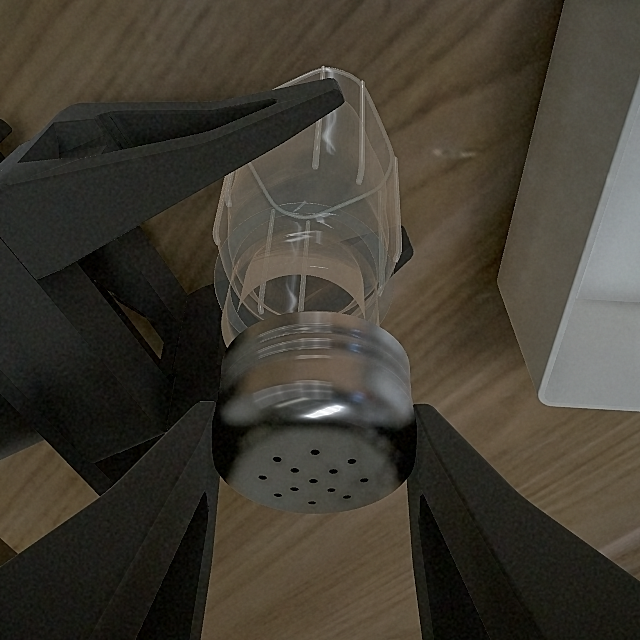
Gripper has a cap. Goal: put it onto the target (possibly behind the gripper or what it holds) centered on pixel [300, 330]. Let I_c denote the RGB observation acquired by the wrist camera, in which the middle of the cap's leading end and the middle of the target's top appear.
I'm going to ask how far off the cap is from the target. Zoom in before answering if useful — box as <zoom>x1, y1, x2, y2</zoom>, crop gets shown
<zoom>80, 200, 460, 580</zoom>
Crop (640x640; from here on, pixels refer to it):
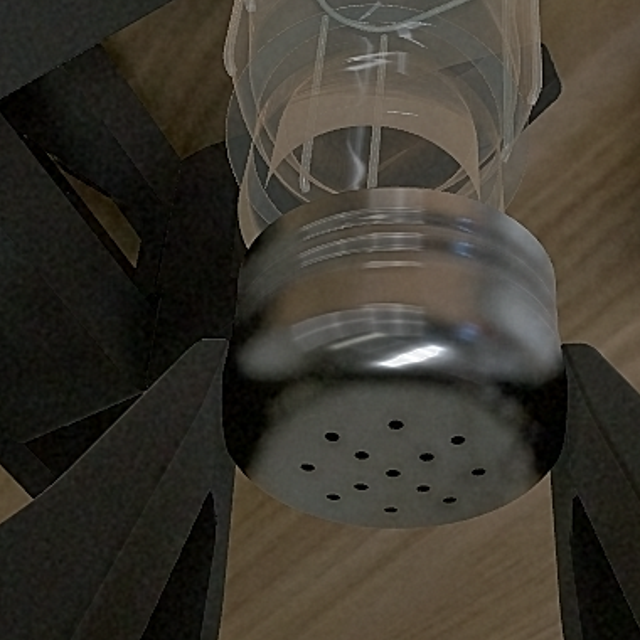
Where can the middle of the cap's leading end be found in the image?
[397, 292]
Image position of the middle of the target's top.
[371, 220]
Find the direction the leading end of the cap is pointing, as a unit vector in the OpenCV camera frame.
[0.01, -0.74, 0.67]
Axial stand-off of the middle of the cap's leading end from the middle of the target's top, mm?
10.7 mm
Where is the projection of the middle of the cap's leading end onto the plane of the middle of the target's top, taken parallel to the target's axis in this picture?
[400, 232]
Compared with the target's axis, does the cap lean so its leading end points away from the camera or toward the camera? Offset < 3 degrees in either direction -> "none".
Toward
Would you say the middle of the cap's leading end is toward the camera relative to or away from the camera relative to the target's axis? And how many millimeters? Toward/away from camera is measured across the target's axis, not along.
Away, 1.5 mm
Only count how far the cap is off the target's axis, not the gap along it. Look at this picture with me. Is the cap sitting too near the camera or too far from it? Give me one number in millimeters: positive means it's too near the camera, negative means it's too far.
-1.5 mm
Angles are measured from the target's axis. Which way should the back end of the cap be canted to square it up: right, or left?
It should be canted left.
